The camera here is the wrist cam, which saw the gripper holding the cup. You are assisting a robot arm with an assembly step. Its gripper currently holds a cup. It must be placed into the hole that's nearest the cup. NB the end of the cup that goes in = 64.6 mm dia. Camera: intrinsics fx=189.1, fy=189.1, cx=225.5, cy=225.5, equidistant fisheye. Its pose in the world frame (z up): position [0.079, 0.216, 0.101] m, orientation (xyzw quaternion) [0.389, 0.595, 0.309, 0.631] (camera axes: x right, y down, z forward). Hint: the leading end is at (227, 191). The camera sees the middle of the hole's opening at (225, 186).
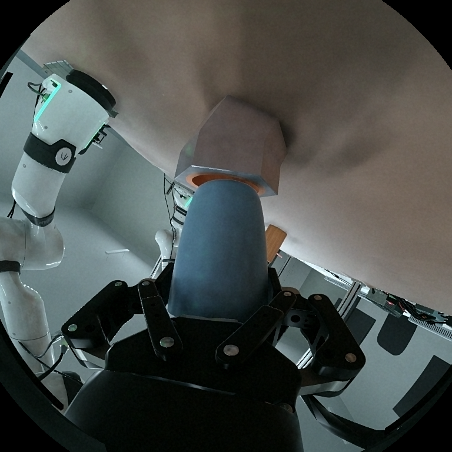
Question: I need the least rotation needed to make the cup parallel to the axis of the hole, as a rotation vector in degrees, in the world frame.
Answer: [6, 11, -4]
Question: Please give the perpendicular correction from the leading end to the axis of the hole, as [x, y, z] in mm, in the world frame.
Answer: [11.8, -4.0, 1.6]
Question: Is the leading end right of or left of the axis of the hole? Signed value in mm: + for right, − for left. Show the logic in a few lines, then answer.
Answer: Leading end at (227, 191), hole at (225, 186)
Gap along the axis ≈ 7.4 mm
Pushed straight in, it lands at (228, 183)
Its miss has a component of 2.8 px right
Scale that way ≈ 1.07 px/mm
Offset = 2.8 / 1.07 = 2.6 mm
Final answer: 2.6
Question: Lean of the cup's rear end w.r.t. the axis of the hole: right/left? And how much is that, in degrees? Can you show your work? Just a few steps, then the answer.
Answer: Leading end at (227, 191)
50 mm back along its center line: (222, 246)
If it were straight, that would be at (218, 246)
The difference has a component of 4.0 px right
At about 1.18 px/mm, that's 4.0 / 1.18 = 3.4 mm
Its rear end leans asin(3.4 / 50) = 4° that way, so its leading end points left
Final answer: 4° right
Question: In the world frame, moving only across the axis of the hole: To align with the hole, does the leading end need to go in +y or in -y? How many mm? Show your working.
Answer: Move right ≈ -2.6 mm, along [0.14, 0.92, -0.37]
Move away from the camera ≈ 12.3 mm, along [0.99, -0.13, 0.05]
y: -2.6 × 0.92 + 12.3 × -0.13 = -4.0 mm
Final answer: 4.0 mm -y
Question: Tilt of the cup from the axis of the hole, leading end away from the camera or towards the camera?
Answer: away
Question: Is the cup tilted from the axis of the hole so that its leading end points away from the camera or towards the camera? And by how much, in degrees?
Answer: 13° away
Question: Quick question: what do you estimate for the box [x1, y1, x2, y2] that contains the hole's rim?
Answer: [192, 174, 259, 195]
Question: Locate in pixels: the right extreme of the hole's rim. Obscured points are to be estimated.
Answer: (258, 192)
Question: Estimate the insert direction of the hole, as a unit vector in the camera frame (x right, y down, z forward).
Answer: [0.16, -0.99, 0.06]
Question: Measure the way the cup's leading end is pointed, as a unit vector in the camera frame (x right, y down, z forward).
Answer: [0.08, -0.96, 0.27]
